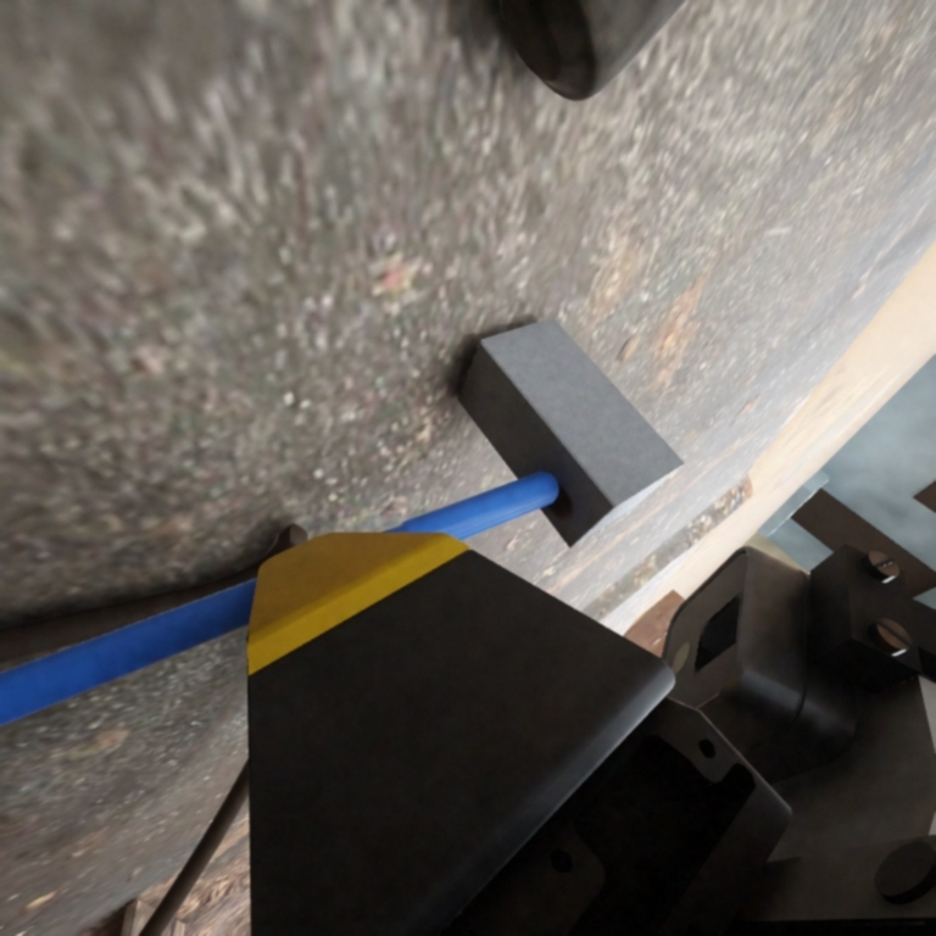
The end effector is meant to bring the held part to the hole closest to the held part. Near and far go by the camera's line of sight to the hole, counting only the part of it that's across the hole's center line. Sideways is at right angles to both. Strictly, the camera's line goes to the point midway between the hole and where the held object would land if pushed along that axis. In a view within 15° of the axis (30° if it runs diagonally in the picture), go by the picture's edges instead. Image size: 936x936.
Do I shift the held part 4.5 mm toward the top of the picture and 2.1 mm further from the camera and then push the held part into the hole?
Not yet. That move goes the wrong way. Swing the held part's rear end 6 degrees toward the bottom of the picture, pivoting on its leading end. Shift the held part 4.5 mm toward the bottom of the picture and 2.1 mm further from the camera. Then slide it straight in.
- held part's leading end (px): (550, 485)
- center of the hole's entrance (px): (557, 500)
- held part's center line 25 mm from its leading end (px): (471, 516)
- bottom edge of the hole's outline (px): (567, 516)
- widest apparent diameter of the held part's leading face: 32 px
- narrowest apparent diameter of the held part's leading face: 18 px
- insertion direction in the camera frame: [0.79, -0.37, 0.50]
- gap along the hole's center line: 1.3 mm
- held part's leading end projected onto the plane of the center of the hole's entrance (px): (553, 483)
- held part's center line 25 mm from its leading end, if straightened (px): (477, 525)
